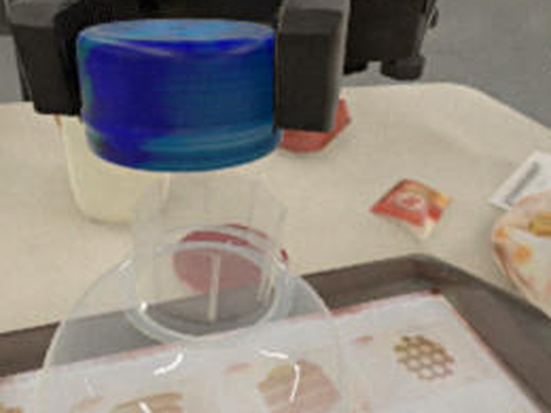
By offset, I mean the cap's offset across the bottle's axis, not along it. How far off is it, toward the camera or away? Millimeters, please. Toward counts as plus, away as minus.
-4.7 mm
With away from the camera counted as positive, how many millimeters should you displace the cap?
-4.7 mm
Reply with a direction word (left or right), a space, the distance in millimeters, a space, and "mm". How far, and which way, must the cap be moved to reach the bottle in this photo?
right 4.5 mm
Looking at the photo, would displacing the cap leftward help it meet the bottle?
No
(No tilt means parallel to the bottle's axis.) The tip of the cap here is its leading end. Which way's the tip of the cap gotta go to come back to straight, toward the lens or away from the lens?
Away
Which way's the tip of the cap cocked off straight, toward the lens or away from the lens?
Toward
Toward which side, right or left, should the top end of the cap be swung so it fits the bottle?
right
